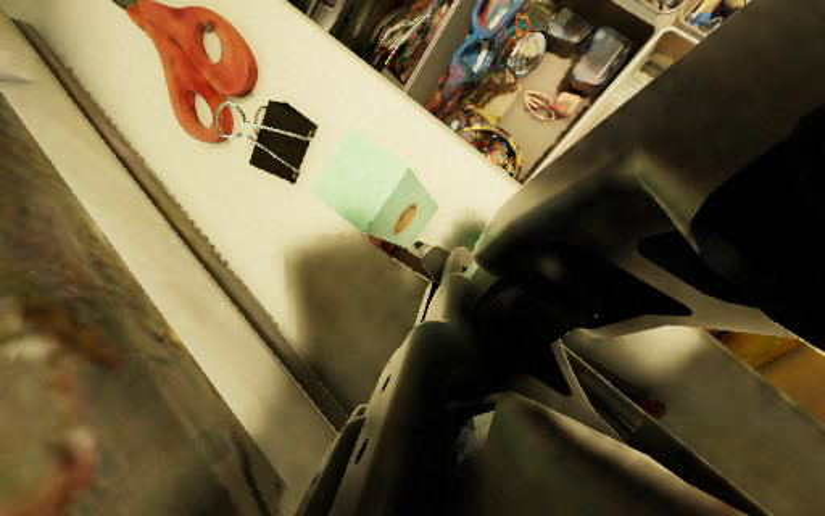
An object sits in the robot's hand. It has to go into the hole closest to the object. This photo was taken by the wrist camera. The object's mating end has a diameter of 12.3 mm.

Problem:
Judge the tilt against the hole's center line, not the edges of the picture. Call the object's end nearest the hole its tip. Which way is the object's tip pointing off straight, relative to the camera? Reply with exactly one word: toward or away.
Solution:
away

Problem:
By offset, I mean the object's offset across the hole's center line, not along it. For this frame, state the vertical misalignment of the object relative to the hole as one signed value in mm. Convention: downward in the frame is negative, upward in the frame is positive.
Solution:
-5.4 mm

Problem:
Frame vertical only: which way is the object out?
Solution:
Toward the bottom

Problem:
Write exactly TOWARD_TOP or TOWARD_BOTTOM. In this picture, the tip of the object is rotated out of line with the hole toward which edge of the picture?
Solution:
TOWARD_TOP

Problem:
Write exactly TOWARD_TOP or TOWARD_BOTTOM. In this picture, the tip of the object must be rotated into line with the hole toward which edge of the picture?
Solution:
TOWARD_BOTTOM

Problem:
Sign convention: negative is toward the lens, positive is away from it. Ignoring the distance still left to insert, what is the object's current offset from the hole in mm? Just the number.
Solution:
-4.8

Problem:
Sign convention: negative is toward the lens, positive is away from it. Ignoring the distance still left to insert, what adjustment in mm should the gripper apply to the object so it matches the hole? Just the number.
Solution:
4.8
